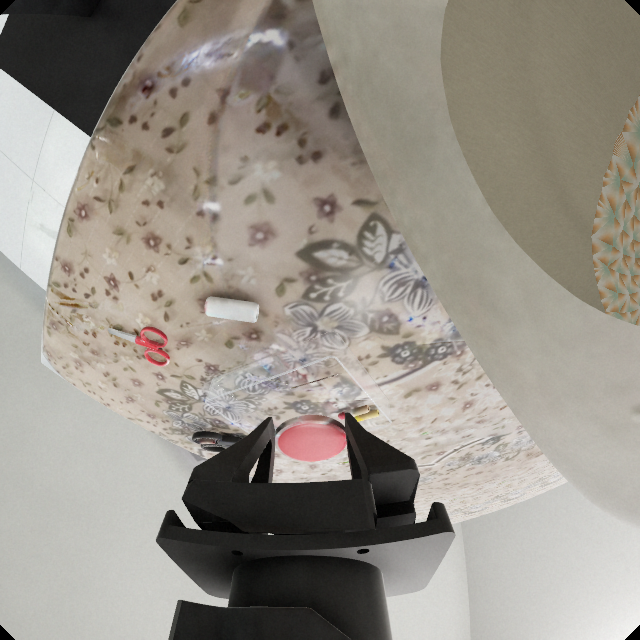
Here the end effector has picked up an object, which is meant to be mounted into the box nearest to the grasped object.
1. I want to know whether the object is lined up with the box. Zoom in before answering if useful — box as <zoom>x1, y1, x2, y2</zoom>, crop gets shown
<zoom>150, 220, 520, 590</zoom>
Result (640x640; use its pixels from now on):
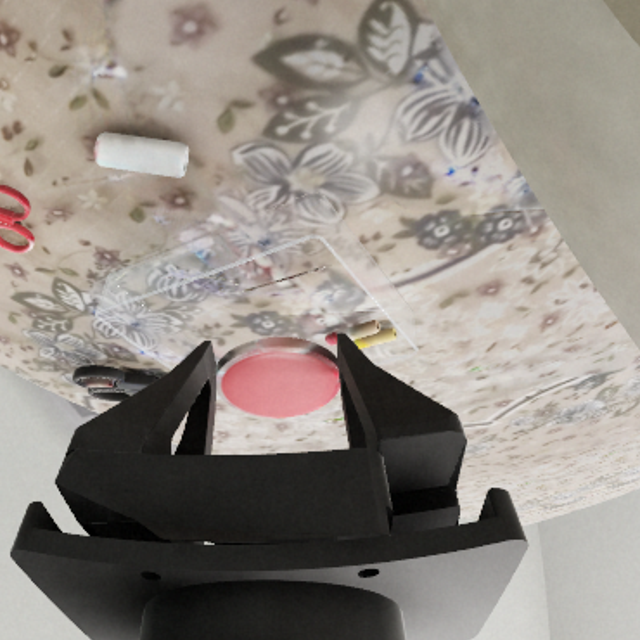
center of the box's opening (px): (256, 339)
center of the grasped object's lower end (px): (278, 374)
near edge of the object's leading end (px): (281, 334)
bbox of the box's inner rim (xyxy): [93, 235, 418, 399]
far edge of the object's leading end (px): (275, 408)
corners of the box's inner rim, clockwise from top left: (93, 314), (317, 235), (418, 352), (220, 399)
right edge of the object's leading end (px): (341, 374)
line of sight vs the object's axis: 54°
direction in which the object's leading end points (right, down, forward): [-0.05, -0.53, 0.84]
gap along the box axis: 15.4 mm
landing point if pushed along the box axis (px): (280, 340)
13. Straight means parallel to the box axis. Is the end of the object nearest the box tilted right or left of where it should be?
left
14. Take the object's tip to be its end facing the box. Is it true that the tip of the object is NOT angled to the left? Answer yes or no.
no
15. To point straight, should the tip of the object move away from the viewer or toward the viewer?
toward
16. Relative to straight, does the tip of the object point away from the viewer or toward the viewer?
away
